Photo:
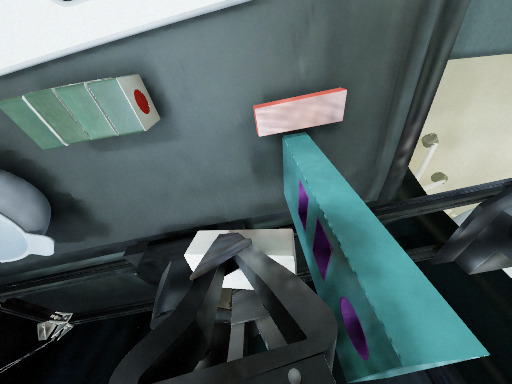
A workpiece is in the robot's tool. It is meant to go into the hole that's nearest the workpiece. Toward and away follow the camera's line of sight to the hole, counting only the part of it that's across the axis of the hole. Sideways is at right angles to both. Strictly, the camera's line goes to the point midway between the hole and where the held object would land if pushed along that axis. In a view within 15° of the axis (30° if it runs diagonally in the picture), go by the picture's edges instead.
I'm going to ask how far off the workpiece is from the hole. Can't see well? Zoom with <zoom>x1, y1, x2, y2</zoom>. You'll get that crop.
<zoom>150, 110, 380, 340</zoom>
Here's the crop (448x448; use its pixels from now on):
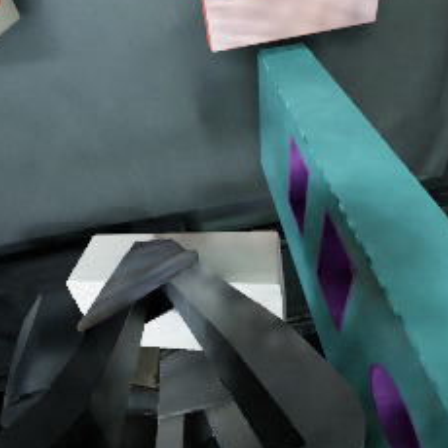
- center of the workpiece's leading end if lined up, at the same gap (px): [282, 280]
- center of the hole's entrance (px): [332, 272]
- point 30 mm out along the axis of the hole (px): [246, 285]

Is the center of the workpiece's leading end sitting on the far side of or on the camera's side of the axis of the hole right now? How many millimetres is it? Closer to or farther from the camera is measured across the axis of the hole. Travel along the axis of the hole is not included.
Unclear from this view: probably between 4.0 mm to the camera's side and 7.0 mm to the far side. A closer look or another angle would help.
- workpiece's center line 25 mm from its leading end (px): [212, 292]

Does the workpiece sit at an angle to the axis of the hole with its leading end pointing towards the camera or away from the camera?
towards

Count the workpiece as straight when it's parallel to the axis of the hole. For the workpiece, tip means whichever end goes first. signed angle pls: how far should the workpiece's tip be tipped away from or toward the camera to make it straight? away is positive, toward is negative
+9°

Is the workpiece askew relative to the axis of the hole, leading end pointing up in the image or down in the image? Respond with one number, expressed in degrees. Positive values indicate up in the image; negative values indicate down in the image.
-10

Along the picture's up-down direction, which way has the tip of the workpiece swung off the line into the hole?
Downward
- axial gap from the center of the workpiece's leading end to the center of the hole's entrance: 17.5 mm

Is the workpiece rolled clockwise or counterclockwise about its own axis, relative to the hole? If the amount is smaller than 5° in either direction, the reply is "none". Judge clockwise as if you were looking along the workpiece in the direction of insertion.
counterclockwise
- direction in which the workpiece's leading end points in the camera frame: [0.98, -0.05, -0.21]
